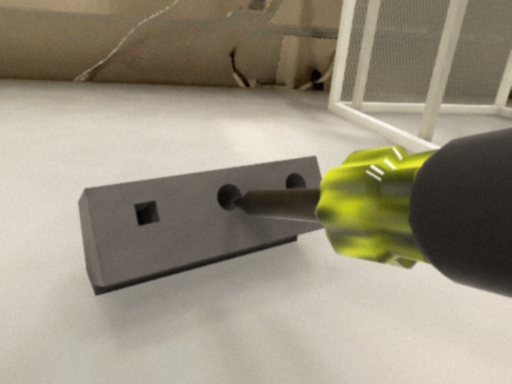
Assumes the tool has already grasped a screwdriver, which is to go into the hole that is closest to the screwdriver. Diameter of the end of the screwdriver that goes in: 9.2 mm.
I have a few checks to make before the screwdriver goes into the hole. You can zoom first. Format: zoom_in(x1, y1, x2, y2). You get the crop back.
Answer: zoom_in(180, 160, 280, 260)
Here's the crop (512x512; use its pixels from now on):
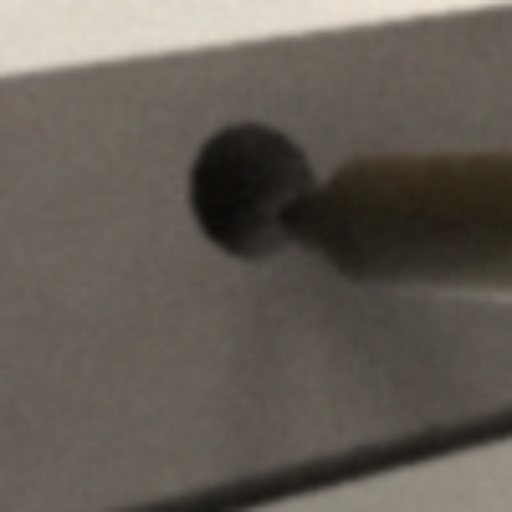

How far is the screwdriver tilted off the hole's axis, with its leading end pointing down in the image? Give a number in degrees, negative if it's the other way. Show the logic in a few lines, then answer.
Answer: Leading end at (276, 216)
30 mm back along its center line: (496, 224)
If it were straight, that would be at (486, 137)
The difference has a component of 83.8 px down in the image
At about 16.29 px/mm, that's 83.8 / 16.29 = 5.1 mm
Its back end leans asin(5.1 / 30) = 10° that way, so its leading end points up in the image
=> -10

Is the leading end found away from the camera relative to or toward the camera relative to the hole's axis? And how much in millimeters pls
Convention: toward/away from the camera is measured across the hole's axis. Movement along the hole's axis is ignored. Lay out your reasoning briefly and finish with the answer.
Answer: Leading end at (276, 216), hole at (254, 192)
Gap along the axis ≈ 1.3 mm
Pushed straight in, it lands at (269, 219)
Its miss has a component of 3.6 px away from the camera
Scale that way ≈ 11.91 px/mm
Offset = 3.6 / 11.91 = 0.3 mm
=> Away, 0.3 mm

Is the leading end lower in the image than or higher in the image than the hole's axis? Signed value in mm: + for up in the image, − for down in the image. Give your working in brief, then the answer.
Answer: Leading end at (276, 216), hole at (254, 192)
Gap along the axis ≈ 1.3 mm
Pushed straight in, it lands at (269, 219)
Its miss has a component of 30.9 px down in the image
Scale that way ≈ 13.33 px/mm
Offset = 30.9 / 13.33 = 2.3 mm
=> -2.3

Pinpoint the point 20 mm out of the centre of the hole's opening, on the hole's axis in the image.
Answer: (381, 140)

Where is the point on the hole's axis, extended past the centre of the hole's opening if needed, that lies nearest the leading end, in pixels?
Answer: (262, 189)
